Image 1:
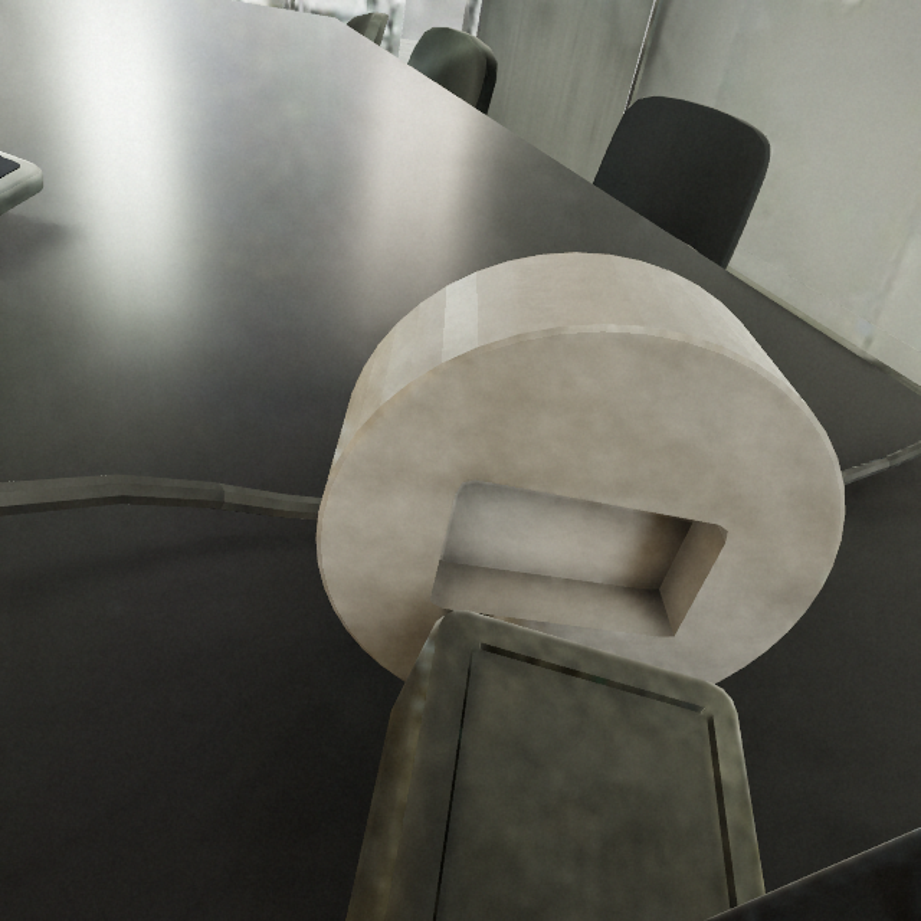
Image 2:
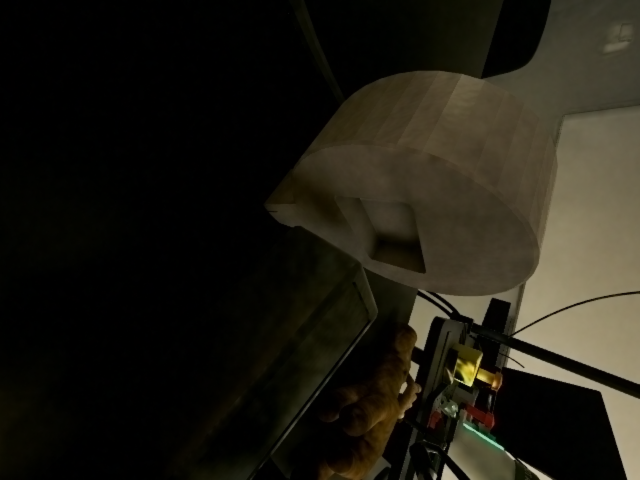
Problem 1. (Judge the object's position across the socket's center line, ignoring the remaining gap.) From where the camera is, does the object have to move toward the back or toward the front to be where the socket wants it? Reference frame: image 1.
front

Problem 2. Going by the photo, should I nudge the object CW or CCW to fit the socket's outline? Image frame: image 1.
Nudge it 6° CCW.

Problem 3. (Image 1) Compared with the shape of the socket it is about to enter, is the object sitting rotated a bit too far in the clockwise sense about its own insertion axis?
Yes

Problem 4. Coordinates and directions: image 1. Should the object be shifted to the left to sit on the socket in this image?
No

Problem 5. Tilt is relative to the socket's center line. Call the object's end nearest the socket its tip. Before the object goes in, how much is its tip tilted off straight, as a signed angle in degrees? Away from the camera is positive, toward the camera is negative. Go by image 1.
-8°

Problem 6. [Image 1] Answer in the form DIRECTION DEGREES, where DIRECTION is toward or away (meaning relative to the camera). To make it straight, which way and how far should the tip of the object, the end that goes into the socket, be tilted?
away 8

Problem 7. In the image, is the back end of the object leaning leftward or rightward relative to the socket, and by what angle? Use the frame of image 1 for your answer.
Leftward, 8°

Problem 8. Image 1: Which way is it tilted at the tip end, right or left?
right
